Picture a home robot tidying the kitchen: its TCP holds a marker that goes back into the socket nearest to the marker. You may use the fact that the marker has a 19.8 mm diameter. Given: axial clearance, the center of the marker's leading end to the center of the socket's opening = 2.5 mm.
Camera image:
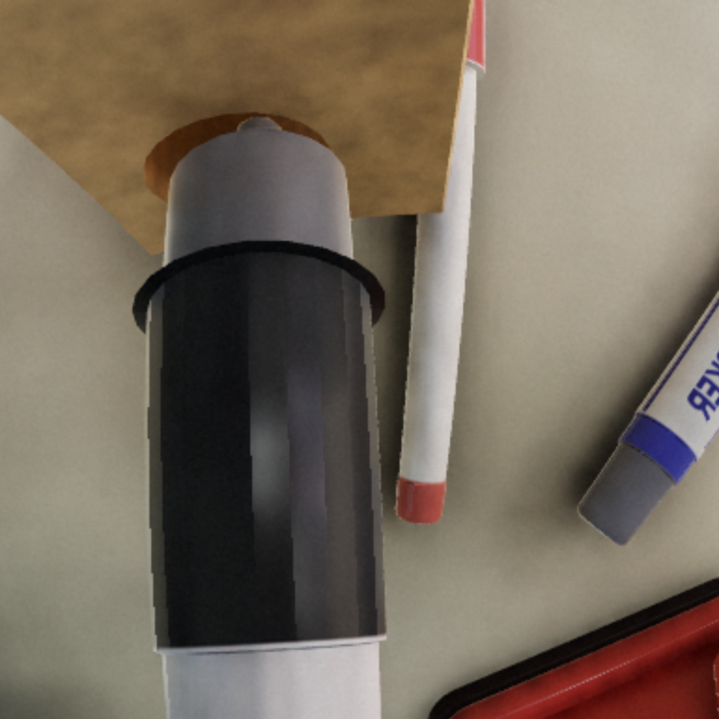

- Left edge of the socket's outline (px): (144, 181)
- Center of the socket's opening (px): (237, 167)
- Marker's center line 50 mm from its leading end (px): (269, 630)

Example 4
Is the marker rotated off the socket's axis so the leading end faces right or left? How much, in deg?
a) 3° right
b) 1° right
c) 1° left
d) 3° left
a
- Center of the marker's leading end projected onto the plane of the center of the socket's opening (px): (257, 107)

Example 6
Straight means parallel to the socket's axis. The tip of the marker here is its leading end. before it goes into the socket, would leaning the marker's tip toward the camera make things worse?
no

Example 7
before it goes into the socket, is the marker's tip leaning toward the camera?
no

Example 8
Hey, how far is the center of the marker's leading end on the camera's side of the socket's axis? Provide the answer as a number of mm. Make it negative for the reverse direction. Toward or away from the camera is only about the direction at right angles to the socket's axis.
+11.2
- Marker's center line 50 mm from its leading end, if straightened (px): (304, 621)
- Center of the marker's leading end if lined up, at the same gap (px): (238, 183)
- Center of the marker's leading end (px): (258, 123)
